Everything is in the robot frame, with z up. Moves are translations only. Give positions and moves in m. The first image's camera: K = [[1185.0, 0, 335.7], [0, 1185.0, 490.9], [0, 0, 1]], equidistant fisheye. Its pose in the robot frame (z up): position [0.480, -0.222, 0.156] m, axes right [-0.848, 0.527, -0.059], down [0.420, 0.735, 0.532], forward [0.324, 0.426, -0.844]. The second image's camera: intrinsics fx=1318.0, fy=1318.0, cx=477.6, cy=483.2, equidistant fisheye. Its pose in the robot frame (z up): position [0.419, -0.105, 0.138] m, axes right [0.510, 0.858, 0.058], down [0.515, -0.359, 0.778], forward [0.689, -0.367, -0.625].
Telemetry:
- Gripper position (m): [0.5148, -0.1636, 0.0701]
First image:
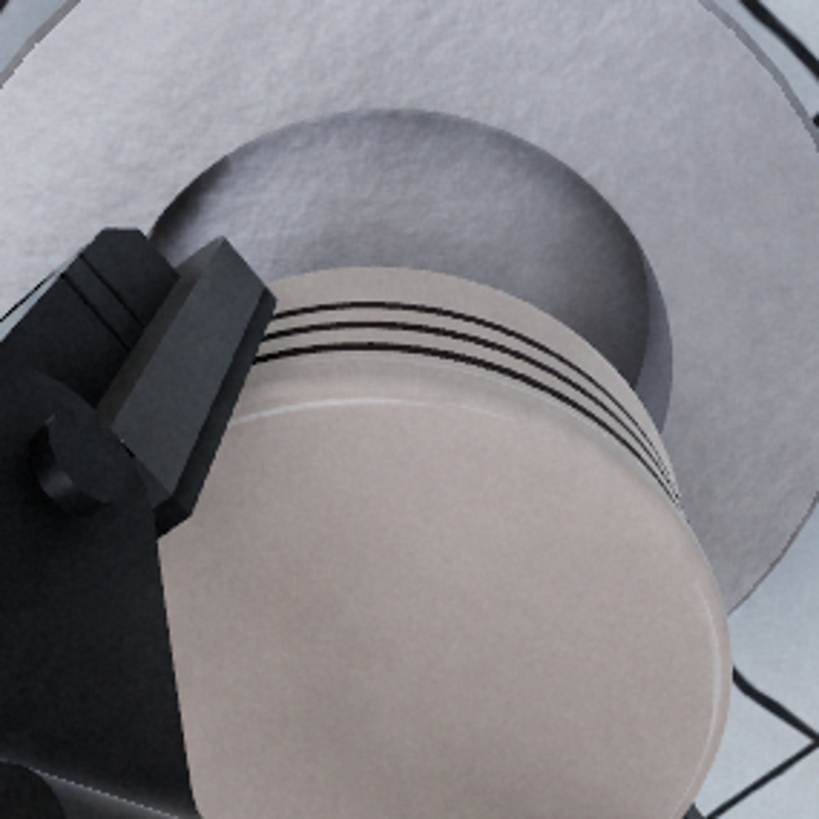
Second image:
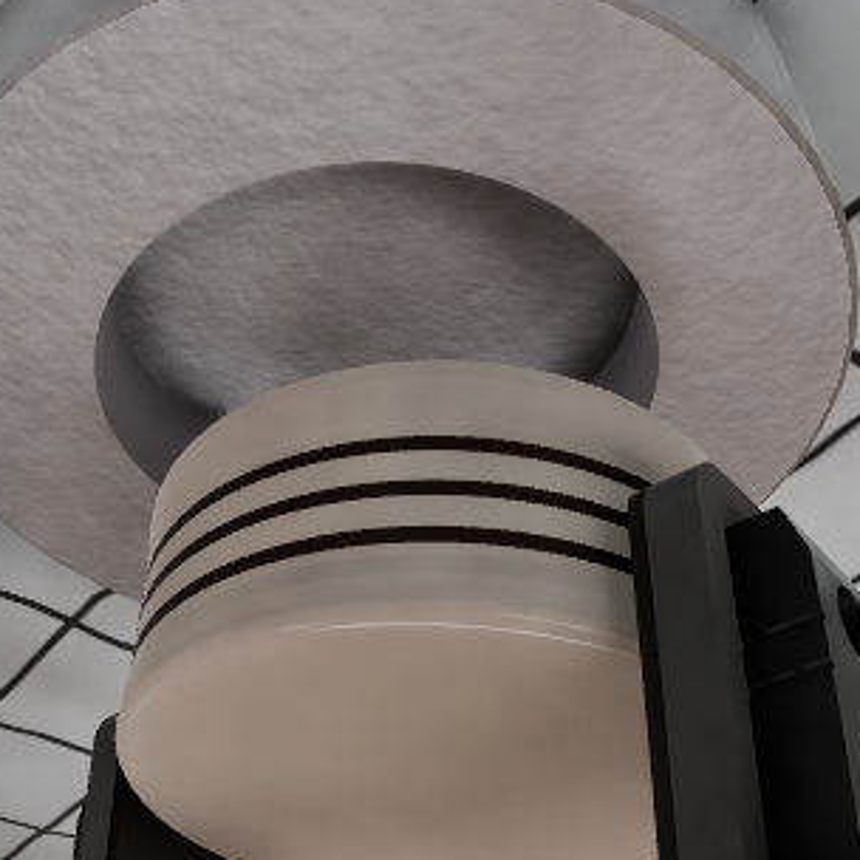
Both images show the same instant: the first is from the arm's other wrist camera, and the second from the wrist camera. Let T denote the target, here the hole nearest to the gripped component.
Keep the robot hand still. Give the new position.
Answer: [0.5148, -0.1636, 0.0701]
